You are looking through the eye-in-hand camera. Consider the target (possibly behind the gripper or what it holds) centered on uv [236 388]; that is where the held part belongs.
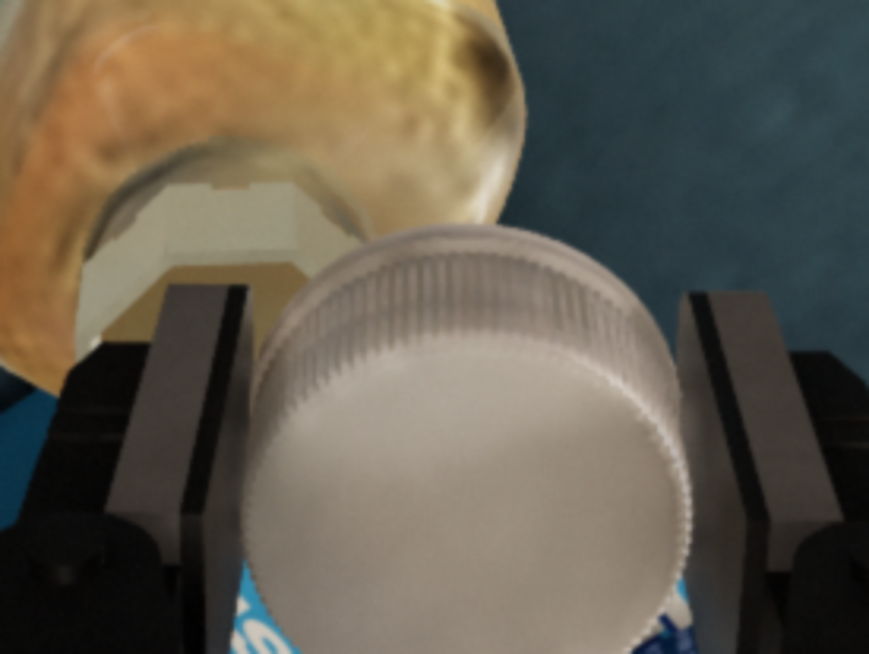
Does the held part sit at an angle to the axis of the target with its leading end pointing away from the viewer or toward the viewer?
Away

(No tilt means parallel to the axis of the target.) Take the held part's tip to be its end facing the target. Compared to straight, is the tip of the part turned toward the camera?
No

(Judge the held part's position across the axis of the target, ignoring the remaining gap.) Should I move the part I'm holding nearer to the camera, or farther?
I should move it farther.

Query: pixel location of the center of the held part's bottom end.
[463, 417]

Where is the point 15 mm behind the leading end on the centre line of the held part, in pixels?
[467, 514]

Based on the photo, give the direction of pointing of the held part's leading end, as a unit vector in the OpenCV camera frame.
[-0.03, -0.36, 0.93]

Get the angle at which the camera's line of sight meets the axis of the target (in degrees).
30 degrees

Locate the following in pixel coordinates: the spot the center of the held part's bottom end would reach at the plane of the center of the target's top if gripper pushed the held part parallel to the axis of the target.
[439, 304]
